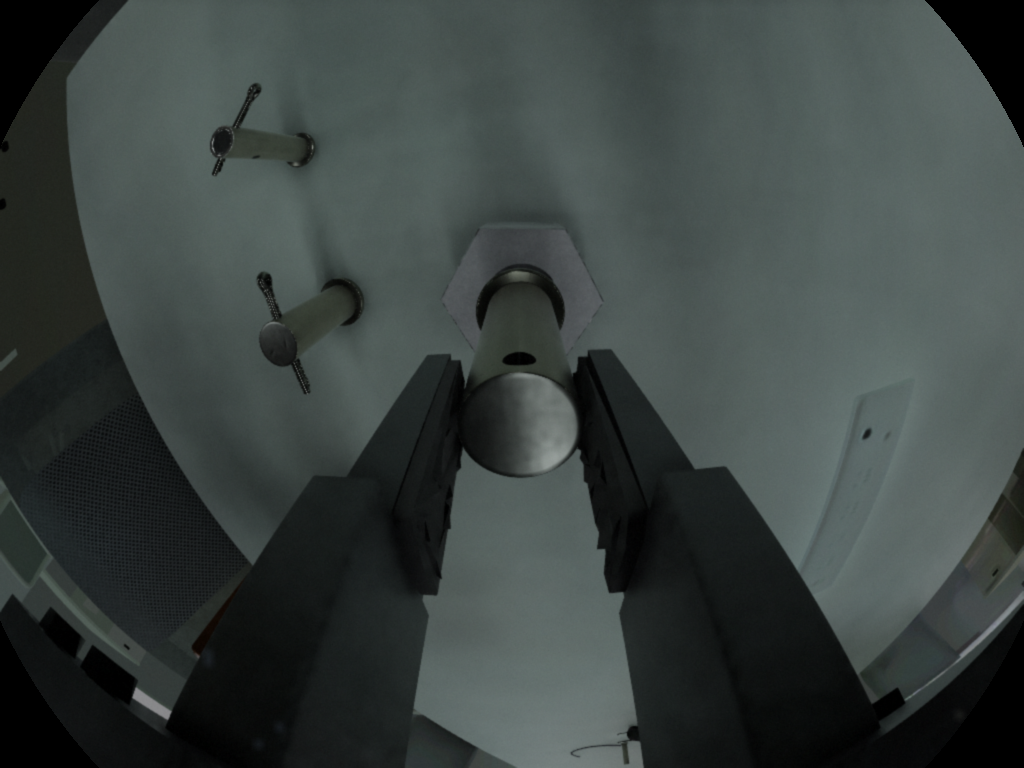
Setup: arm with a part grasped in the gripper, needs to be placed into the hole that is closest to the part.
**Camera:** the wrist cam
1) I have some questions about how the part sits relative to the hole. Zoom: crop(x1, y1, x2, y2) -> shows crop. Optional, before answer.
crop(380, 210, 650, 480)
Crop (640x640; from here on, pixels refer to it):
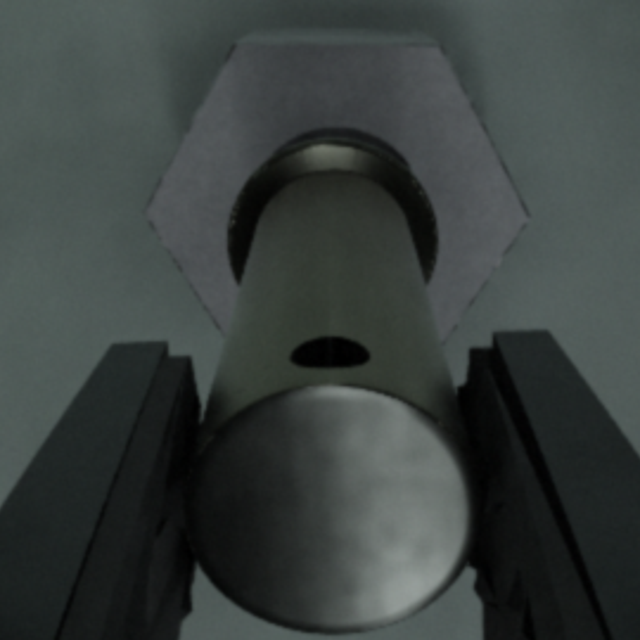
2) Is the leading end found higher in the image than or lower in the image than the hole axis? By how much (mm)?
4.3 mm higher
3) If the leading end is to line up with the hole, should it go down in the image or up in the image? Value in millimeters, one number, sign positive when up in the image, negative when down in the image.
-4.3
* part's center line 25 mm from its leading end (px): [332, 305]
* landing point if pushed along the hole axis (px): [334, 186]
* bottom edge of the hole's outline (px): [335, 294]
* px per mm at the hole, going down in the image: 6.0
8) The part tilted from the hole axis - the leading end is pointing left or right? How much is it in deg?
0.6° left
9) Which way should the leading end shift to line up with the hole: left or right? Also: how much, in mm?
0.3 mm right
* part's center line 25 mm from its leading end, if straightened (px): [330, 304]
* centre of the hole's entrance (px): [336, 212]
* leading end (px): [332, 238]
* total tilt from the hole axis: 0.7°
